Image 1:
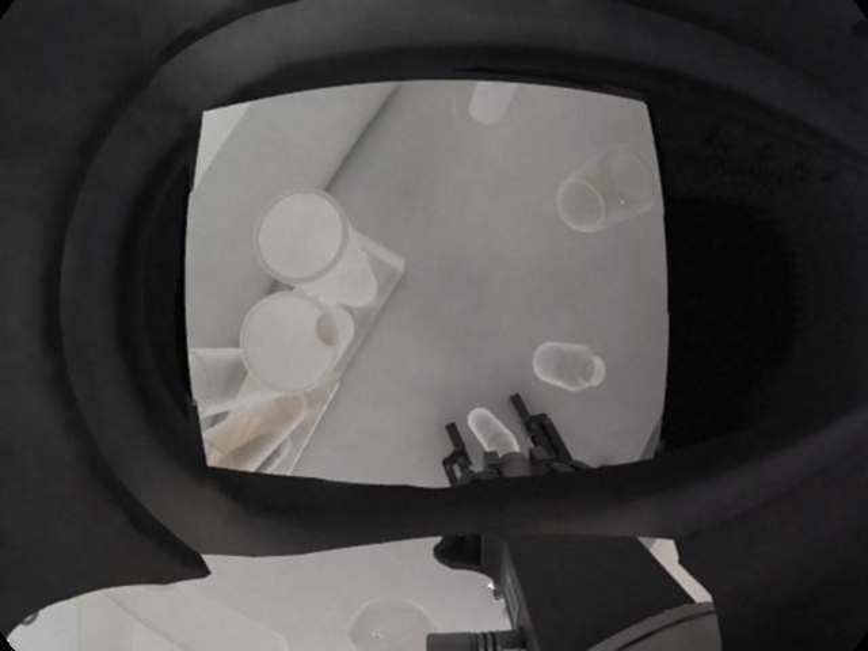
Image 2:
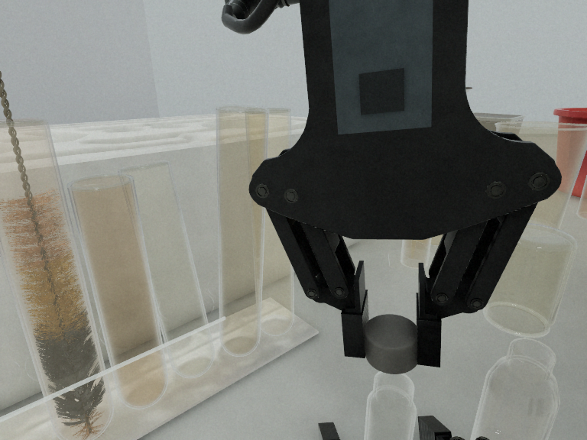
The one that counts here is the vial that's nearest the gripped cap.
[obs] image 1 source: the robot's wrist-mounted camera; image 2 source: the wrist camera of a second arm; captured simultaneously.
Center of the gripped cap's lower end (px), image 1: (511, 466)
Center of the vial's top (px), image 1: (507, 452)
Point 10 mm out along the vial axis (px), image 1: (512, 457)
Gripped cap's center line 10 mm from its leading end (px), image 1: (515, 474)
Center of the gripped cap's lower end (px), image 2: (391, 355)
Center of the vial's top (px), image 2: (394, 381)
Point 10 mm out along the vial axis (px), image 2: (396, 361)
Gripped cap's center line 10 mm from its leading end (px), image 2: (391, 334)
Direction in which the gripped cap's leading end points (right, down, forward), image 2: [0.12, 0.92, 0.36]
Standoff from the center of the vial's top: 16 mm
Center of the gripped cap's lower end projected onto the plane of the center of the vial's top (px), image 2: (388, 386)
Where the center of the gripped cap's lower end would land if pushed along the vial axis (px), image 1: (504, 457)
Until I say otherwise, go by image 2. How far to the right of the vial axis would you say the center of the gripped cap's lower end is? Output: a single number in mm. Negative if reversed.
-2
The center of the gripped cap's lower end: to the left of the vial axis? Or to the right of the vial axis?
Left
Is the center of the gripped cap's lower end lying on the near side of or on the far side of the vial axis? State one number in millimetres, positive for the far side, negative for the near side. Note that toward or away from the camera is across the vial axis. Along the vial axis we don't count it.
-3
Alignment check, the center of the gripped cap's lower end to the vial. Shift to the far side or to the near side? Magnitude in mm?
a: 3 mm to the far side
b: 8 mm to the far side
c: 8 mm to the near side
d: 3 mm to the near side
a
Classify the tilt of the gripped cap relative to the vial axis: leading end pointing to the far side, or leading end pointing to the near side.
Far side
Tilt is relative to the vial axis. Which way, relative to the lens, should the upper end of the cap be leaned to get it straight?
Away from the lens
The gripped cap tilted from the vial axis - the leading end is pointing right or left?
Right
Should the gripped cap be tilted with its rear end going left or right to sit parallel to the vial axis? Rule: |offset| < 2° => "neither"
Right
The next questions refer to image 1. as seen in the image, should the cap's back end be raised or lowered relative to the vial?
it should be raised.
